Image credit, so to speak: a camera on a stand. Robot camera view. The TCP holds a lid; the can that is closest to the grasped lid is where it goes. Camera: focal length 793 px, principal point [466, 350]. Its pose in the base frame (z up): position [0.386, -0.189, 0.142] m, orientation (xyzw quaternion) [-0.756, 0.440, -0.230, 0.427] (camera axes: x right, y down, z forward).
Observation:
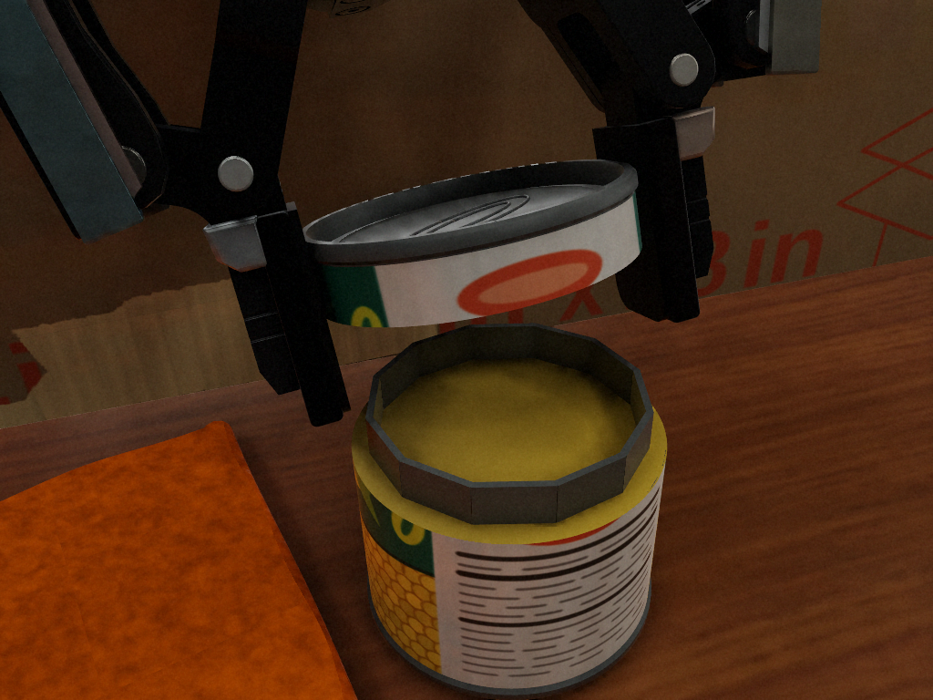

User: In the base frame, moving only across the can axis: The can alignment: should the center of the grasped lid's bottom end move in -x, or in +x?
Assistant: -x
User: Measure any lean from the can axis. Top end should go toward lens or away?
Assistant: toward
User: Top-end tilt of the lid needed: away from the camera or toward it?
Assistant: The top end needs tilting 12.2° toward the camera.
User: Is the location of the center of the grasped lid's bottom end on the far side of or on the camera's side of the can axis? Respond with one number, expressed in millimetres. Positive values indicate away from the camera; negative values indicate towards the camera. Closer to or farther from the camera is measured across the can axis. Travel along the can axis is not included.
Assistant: +11.4
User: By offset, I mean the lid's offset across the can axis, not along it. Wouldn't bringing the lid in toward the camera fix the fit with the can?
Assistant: Yes
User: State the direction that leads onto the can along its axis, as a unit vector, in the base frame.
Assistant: [0.00, 0.00, -1.00]
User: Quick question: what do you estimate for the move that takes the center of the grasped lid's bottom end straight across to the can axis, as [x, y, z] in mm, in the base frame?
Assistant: [-7.2, -10.4, 0.0]
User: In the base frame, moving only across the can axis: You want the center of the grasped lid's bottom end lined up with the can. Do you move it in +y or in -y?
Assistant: -y
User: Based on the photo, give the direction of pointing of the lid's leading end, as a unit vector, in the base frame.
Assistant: [-0.10, -0.25, -0.96]
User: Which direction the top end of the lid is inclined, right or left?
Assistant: It is inclined to the left.
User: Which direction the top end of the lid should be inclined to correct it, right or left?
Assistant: It should be inclined to the right.
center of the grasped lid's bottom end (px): [477, 269]
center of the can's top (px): [507, 393]
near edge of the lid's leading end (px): [467, 319]
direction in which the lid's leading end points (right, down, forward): [0.19, 0.92, 0.33]
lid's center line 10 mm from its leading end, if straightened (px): [476, 221]
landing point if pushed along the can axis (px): [479, 362]
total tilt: 15.6°
